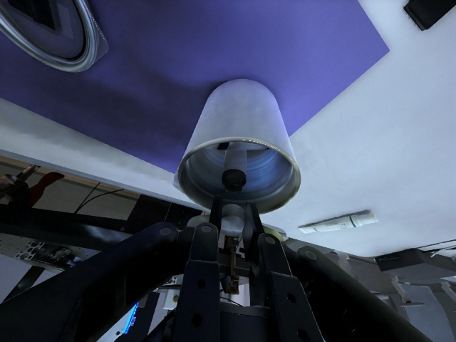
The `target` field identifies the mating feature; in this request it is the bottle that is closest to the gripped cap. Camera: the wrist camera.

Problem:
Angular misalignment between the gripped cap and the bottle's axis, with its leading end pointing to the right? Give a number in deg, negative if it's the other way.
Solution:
-1

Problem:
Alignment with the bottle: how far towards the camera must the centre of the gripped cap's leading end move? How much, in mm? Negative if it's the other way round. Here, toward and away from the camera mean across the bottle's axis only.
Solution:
1.7

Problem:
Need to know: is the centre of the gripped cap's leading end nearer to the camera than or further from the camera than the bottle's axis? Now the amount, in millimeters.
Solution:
further, 1.7 mm

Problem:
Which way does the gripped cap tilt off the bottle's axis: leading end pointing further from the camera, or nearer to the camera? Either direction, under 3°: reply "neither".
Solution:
further

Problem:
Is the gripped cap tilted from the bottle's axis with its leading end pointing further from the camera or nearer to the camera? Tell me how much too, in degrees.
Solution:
further, 21°
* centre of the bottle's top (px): [233, 188]
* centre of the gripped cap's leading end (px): [231, 214]
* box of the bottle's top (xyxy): [224, 183, 241, 193]
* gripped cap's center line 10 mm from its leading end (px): [231, 223]
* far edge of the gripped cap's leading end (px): [231, 223]
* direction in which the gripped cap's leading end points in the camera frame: [0.04, -0.43, 0.90]
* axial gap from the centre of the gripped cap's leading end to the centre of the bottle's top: 24.4 mm
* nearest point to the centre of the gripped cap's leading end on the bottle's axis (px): [231, 213]
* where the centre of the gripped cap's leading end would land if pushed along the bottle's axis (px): [233, 190]
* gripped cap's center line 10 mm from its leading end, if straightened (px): [231, 225]
